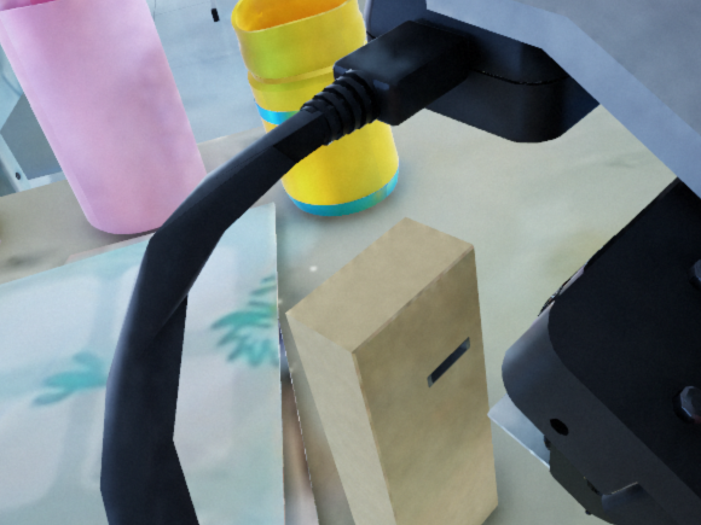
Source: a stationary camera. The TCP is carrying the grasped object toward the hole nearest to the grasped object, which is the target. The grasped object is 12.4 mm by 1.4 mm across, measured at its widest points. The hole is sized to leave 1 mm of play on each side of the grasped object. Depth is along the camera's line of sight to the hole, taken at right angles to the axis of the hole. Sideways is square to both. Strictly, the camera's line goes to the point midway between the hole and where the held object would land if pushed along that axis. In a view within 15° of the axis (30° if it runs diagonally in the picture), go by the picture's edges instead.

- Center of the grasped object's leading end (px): [502, 397]
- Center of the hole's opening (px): [449, 362]
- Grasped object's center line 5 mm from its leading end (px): [517, 410]
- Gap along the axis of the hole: 15.0 mm
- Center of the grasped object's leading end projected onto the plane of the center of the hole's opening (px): [455, 371]
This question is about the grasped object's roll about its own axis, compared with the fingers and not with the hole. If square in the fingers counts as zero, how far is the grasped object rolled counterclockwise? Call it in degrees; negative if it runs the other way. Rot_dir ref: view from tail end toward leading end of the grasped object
5.7
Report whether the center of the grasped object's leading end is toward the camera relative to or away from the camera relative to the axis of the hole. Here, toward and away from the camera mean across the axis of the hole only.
Away
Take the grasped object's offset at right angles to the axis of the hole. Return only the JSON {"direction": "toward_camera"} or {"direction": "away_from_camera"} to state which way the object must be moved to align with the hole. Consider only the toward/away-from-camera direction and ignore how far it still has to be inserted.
{"direction": "toward_camera"}
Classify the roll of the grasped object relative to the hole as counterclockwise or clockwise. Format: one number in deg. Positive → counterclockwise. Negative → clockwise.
5.3
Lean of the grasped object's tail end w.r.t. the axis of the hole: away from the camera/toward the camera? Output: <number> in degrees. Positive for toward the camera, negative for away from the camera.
-15.4
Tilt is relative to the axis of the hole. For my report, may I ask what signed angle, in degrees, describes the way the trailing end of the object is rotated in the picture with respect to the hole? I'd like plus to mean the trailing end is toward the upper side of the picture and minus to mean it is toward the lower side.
-11.6°
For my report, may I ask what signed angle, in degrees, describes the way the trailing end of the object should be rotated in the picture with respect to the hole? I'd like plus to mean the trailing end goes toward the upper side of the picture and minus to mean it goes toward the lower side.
+11.6°
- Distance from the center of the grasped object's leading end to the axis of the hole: 5.9 mm
